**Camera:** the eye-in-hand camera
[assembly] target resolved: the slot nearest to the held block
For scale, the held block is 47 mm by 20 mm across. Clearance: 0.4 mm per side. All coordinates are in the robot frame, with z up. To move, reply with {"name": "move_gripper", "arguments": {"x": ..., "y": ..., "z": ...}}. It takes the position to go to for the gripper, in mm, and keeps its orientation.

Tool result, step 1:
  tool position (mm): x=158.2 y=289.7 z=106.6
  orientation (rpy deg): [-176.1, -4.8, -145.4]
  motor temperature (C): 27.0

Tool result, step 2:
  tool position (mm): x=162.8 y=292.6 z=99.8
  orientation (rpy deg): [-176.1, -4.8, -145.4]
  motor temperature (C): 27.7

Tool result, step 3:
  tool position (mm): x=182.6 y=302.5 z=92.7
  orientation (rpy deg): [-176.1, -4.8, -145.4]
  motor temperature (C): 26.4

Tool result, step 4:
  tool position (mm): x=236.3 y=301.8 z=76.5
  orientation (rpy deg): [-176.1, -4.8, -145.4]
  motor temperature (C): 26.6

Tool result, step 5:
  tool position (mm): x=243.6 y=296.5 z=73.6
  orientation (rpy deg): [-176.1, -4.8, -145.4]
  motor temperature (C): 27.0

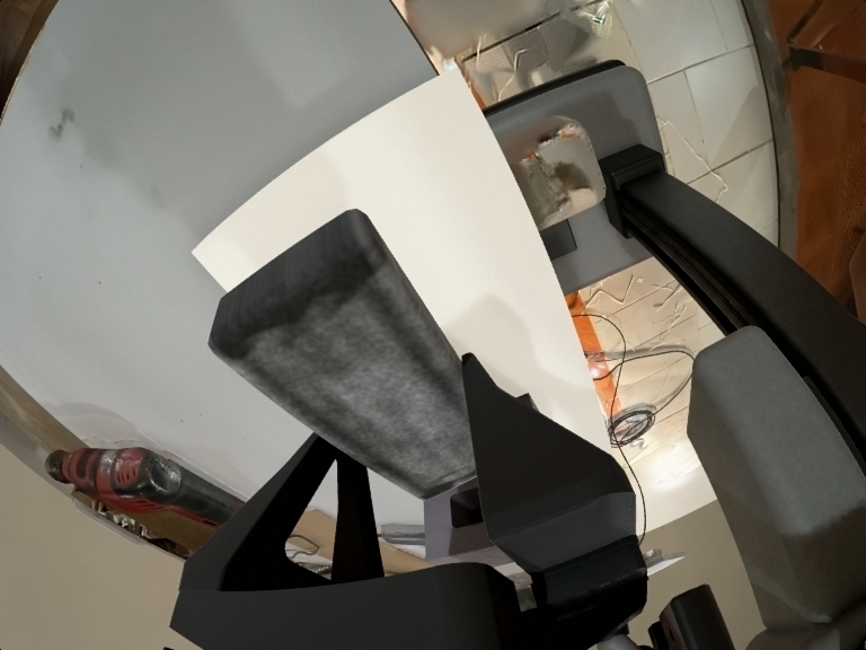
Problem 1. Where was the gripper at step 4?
x=236.3 y=301.8 z=76.5
